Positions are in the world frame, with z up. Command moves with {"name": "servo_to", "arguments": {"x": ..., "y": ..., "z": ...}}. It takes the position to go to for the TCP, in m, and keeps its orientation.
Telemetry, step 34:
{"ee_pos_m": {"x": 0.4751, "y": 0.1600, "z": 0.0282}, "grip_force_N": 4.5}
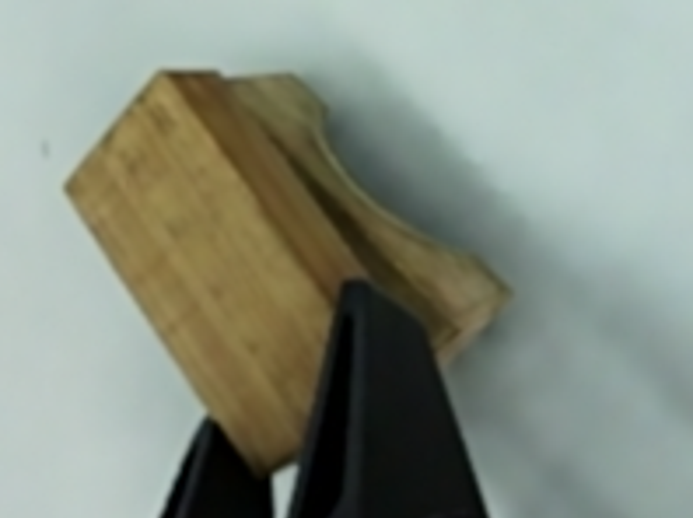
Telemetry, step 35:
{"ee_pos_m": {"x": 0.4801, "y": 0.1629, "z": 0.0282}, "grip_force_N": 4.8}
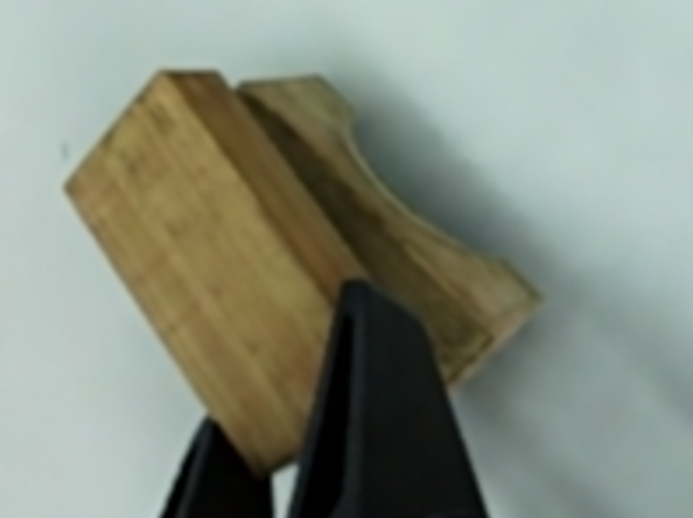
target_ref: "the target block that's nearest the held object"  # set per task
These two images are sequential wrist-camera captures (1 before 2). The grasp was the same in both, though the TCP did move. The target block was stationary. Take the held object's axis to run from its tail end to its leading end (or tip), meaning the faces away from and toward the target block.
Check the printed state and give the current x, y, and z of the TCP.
{"x": 0.4801, "y": 0.1629, "z": 0.0282}

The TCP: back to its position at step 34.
{"name": "servo_to", "arguments": {"x": 0.4751, "y": 0.1600, "z": 0.0282}}
